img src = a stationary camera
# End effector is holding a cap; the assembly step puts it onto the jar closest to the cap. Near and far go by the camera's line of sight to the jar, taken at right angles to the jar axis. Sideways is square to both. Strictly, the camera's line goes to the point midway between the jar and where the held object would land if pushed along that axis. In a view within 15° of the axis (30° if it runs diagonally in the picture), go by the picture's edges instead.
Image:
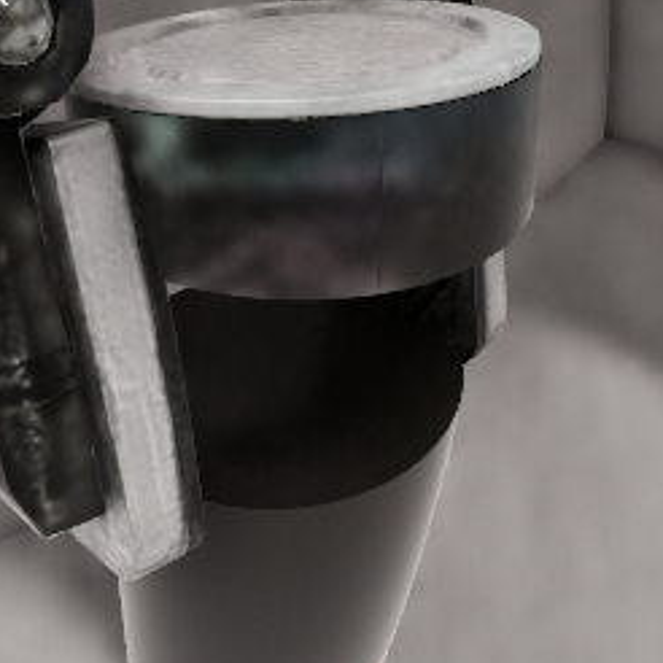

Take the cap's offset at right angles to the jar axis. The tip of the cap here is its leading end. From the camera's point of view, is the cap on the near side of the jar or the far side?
The near side.
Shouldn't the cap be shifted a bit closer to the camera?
No
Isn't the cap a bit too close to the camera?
Yes
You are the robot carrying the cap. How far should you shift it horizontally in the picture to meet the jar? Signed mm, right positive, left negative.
-2.5 mm
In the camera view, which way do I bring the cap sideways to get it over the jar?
To the left
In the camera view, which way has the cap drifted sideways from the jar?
To the right
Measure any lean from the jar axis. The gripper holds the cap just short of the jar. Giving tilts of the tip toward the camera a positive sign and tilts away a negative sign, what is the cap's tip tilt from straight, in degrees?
+4°
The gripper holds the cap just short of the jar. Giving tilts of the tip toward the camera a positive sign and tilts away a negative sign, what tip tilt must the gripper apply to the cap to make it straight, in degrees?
-4°
